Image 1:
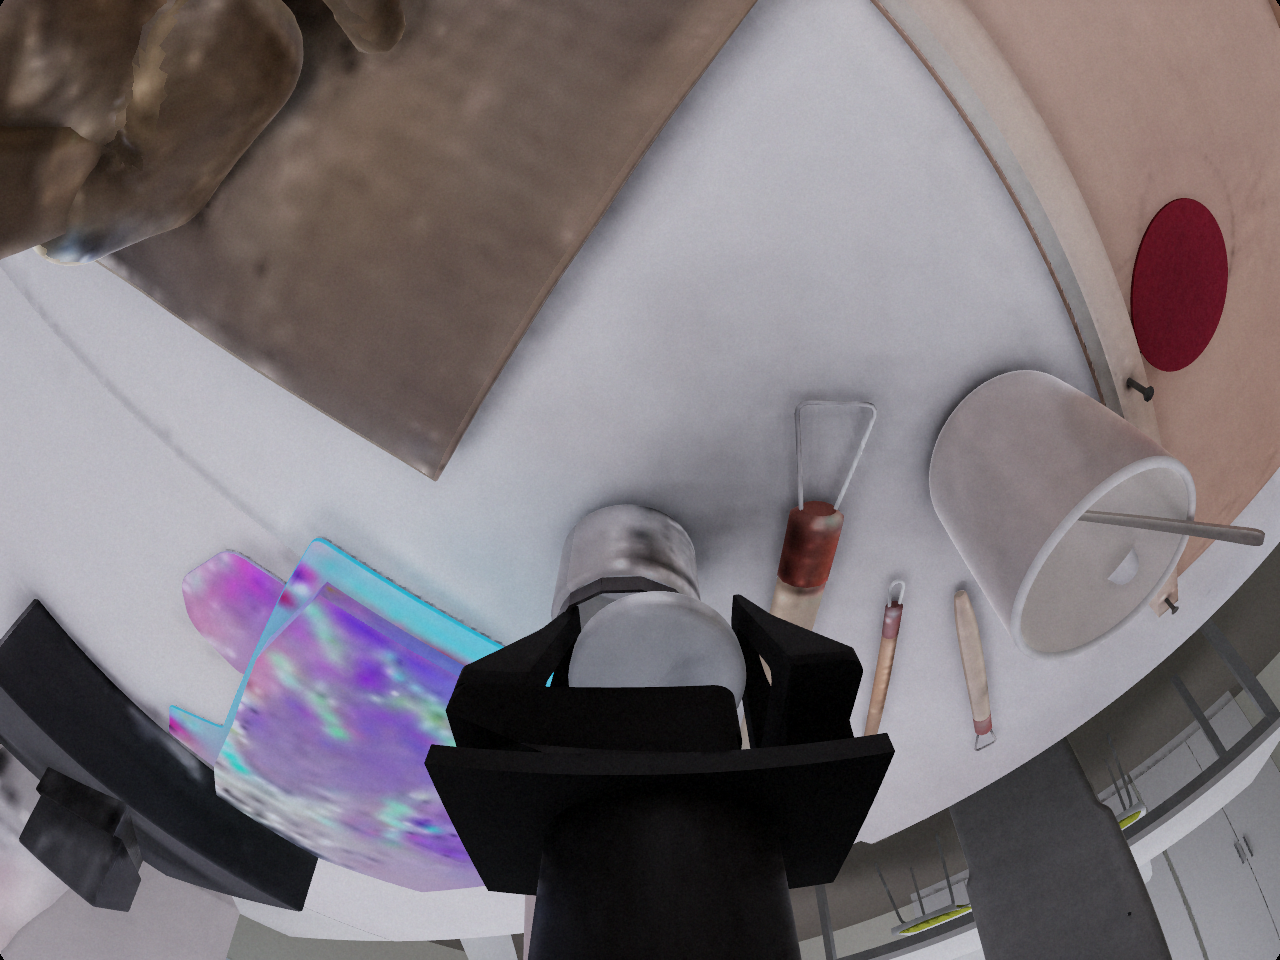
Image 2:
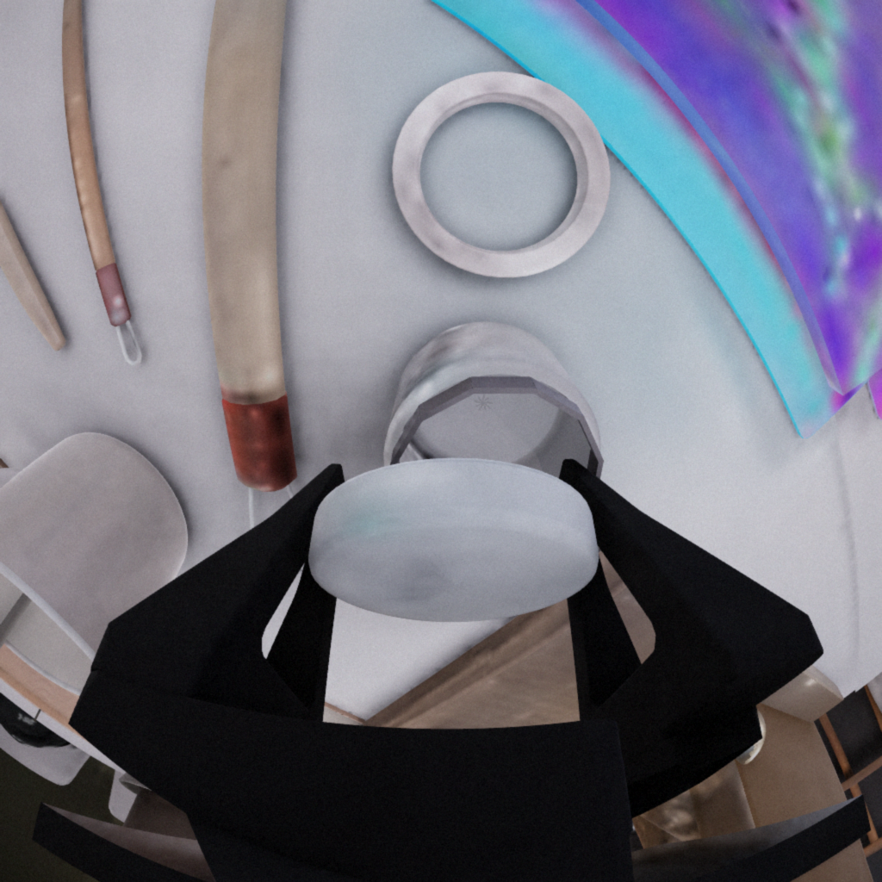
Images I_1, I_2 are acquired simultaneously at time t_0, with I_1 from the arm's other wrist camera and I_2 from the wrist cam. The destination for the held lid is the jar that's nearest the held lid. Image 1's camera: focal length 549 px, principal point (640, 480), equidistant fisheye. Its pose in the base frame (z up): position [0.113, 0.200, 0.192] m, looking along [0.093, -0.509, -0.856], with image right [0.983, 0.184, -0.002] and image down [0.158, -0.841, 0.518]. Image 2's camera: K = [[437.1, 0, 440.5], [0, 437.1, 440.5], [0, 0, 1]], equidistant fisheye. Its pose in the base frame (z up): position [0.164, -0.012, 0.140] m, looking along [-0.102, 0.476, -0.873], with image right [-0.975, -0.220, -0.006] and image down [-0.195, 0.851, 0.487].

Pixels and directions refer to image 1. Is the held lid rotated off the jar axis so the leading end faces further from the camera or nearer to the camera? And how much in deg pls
22 degrees further

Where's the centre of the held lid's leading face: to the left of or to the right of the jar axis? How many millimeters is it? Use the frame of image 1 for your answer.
11 mm right

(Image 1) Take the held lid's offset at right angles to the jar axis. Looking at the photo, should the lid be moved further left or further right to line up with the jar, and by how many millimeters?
Further left, 11 mm

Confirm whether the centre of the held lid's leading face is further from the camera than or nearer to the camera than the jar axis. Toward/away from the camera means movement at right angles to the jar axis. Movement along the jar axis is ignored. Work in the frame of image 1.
Nearer

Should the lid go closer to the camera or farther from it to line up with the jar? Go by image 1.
Farther

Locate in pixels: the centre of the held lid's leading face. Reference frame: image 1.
(657, 669)

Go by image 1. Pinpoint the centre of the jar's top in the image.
(626, 640)

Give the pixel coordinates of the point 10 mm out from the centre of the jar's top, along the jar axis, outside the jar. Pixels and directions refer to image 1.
(625, 660)

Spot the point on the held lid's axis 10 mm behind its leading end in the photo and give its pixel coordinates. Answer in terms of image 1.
(657, 684)

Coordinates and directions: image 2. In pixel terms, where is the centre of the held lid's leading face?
(453, 540)

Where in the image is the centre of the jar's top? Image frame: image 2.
(498, 486)

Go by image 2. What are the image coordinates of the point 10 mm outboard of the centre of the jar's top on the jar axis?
(502, 511)

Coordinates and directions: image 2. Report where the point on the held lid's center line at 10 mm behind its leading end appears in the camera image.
(453, 582)

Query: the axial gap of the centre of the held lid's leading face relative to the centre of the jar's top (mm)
17

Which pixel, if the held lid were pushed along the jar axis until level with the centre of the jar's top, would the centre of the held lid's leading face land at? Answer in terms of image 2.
(452, 495)

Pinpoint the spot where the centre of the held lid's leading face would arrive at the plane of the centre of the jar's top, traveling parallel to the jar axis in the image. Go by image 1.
(656, 635)
